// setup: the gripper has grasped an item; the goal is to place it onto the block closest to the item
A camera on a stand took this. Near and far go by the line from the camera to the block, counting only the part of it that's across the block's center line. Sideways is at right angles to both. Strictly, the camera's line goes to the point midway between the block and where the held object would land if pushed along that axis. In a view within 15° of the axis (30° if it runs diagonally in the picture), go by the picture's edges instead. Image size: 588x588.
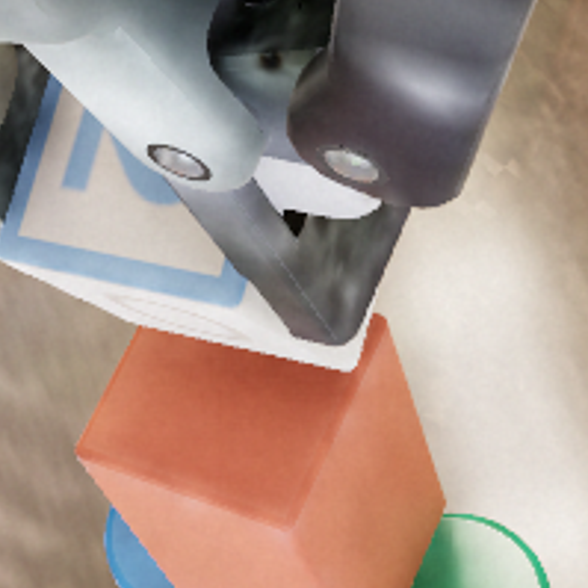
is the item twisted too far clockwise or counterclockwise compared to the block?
counterclockwise
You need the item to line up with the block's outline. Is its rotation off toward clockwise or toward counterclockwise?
It's off toward counterclockwise.
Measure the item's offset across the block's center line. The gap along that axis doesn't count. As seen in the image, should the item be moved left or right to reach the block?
Left
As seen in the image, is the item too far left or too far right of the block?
Too far right
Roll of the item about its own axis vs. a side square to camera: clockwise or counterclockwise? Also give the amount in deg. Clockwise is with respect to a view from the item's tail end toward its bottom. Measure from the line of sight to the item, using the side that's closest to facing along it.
counterclockwise, 19.9°
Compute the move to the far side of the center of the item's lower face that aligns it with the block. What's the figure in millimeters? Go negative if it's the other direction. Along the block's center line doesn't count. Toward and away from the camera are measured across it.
-9
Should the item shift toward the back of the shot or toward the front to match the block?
Toward the front
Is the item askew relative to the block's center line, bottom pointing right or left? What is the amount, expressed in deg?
right, 17.1°
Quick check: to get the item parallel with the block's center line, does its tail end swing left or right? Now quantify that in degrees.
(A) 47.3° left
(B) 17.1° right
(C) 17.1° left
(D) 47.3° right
B
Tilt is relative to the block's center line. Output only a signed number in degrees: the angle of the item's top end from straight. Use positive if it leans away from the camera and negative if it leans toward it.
-6.6
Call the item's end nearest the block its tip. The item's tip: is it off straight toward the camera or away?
Away, by 6.6°.
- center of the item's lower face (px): (276, 222)
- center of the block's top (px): (228, 382)
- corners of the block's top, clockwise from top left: (174, 246), (390, 312), (288, 531), (67, 452)
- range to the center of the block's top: 21.9 cm
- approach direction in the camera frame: [0.21, 0.44, 0.87]
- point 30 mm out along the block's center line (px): (163, 258)
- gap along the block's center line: 13 mm
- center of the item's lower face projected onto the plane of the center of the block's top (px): (298, 277)
